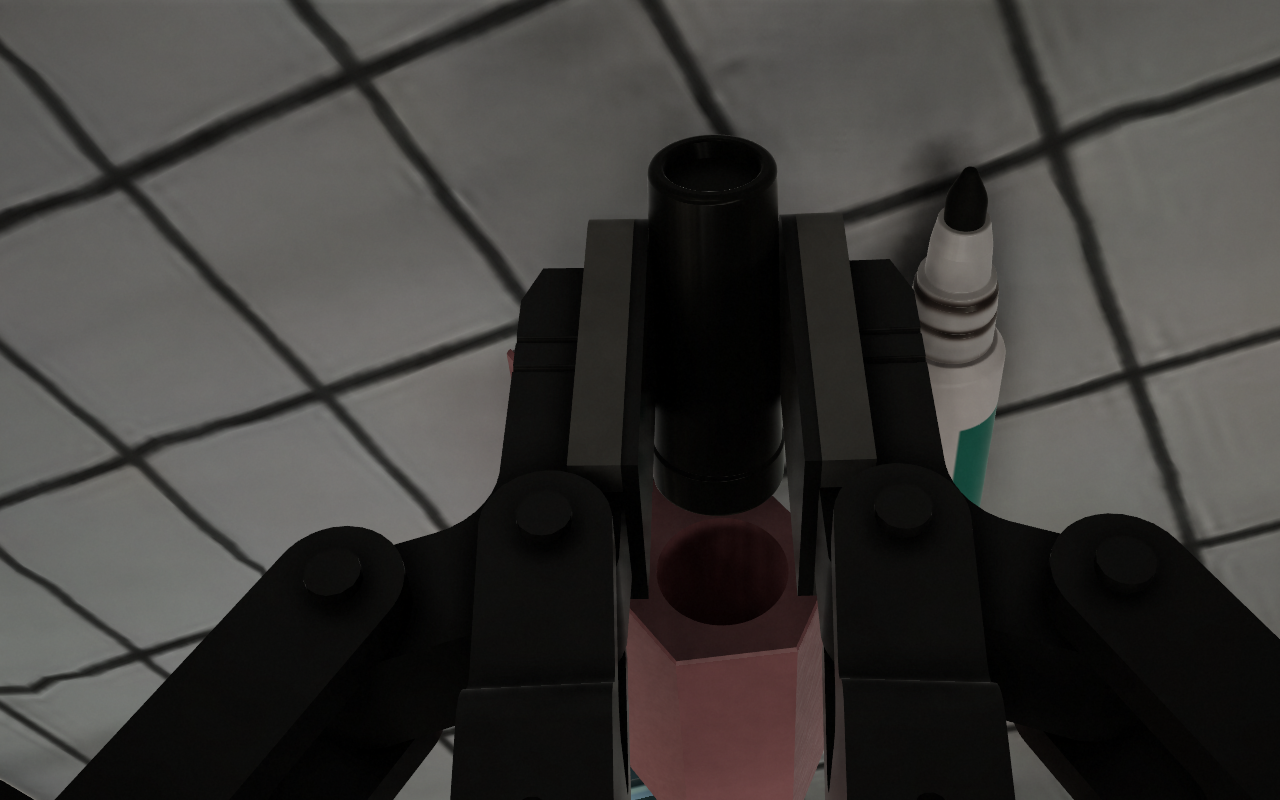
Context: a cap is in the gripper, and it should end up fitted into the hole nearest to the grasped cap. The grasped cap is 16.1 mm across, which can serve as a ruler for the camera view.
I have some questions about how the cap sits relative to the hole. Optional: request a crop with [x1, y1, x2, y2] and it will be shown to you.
[470, 0, 1210, 740]
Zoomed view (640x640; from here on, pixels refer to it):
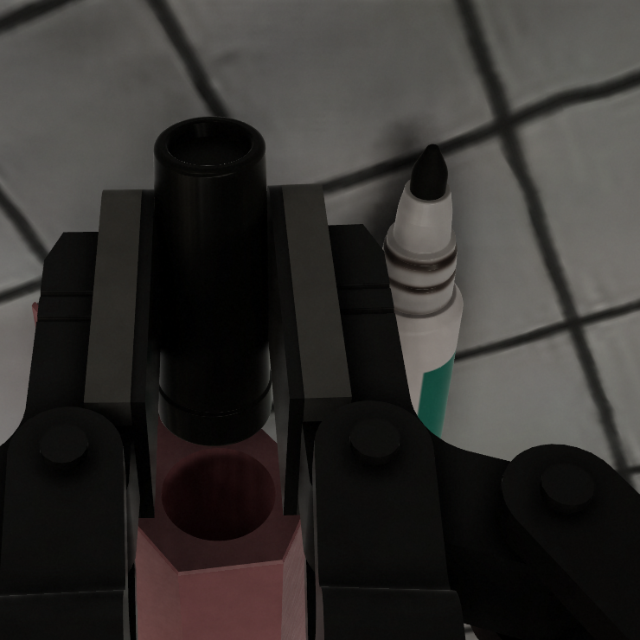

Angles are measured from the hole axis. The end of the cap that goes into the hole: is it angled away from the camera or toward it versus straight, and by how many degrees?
Toward the camera, 7.5°

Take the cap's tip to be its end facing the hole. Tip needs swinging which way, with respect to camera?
Away from the camera.

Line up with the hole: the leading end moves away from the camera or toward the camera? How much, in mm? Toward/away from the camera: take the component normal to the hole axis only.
toward, 3 mm
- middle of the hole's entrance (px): (218, 493)
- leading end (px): (214, 409)
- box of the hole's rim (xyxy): [161, 448, 275, 540]
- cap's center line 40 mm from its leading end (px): (209, 168)
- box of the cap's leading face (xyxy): [158, 371, 271, 448]
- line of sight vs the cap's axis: 47.4°
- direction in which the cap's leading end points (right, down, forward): [0.05, 0.77, 0.64]
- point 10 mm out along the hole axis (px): (216, 452)

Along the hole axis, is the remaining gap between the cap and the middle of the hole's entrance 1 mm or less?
no
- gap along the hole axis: 17 mm
